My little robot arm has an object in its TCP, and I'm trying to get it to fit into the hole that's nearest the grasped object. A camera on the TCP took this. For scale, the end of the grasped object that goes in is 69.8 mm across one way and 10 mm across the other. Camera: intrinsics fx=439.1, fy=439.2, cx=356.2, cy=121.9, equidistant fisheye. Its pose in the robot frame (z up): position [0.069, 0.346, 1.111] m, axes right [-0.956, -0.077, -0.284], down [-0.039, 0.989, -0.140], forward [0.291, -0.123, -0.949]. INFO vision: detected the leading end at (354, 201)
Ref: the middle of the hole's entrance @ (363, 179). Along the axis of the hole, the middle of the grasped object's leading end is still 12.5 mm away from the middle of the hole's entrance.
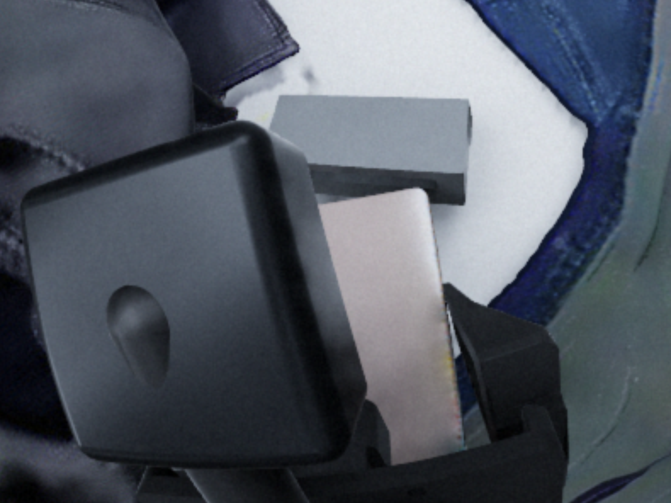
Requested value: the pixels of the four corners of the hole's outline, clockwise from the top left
(291, 168), (436, 179), (437, 189), (299, 178)
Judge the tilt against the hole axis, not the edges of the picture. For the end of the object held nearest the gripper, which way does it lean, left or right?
right
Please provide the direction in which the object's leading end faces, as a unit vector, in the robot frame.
[0.28, -0.88, -0.38]
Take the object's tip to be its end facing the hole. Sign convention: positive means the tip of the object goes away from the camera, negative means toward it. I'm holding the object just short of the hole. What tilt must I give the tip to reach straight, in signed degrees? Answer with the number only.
-6
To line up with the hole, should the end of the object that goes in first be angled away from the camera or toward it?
toward
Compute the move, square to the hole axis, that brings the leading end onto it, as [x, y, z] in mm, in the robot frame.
[-1.9, 0.7, -1.8]
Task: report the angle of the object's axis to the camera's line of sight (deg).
67°
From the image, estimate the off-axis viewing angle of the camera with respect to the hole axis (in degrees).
69°
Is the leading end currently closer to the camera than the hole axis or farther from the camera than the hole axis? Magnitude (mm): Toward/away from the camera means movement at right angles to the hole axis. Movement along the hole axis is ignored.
Can't tell exactly from this view: somewhere between 8.0 mm closer and 2.0 mm farther. A closer look or another angle would help.
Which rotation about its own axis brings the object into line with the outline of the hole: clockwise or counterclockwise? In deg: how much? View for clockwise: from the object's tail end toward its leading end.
0°
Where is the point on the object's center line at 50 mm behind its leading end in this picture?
(363, 306)
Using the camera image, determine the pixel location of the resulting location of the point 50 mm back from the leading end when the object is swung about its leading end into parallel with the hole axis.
(333, 306)
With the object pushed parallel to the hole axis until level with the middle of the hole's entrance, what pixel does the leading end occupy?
(358, 177)
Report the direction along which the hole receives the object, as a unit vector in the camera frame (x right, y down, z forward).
[0.18, -0.86, 0.47]
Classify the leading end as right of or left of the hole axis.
Left
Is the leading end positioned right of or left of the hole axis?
Left
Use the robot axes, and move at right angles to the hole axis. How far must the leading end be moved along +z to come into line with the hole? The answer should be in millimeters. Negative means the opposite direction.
-1.8
